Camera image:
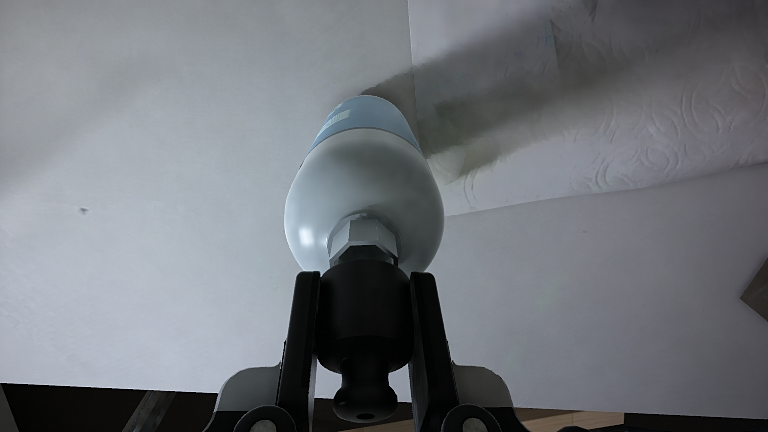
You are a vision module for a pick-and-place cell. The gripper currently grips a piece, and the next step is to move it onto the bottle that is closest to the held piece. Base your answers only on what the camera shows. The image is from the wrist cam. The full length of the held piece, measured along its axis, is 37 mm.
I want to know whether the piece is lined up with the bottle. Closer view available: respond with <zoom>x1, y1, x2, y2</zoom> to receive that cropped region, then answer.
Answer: <zoom>240, 180, 490, 430</zoom>
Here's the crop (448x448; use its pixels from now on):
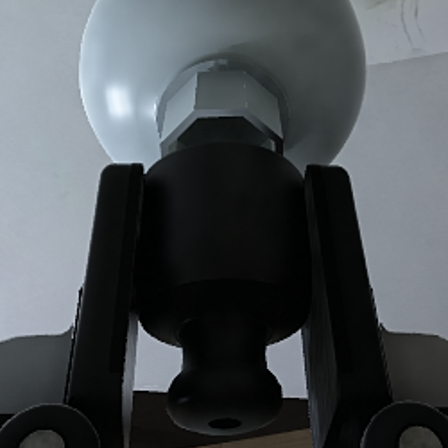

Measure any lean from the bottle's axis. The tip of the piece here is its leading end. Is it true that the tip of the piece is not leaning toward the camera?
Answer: No

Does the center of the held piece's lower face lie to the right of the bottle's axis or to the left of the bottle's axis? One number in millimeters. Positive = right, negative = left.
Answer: 0.1

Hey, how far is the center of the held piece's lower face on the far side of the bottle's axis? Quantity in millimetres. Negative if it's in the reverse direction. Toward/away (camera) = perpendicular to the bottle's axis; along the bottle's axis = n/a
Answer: 1.2

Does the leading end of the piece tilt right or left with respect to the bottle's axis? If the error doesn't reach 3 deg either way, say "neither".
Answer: neither

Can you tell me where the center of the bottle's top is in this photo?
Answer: (222, 163)

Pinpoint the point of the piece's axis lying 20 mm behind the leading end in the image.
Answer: (223, 303)

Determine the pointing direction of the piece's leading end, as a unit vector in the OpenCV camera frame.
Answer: [-0.04, -0.73, 0.68]

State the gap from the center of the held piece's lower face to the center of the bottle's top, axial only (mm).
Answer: 6.1 mm

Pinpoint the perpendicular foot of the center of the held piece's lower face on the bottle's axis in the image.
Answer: (222, 182)

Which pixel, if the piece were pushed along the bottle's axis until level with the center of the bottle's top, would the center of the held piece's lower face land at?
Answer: (223, 169)
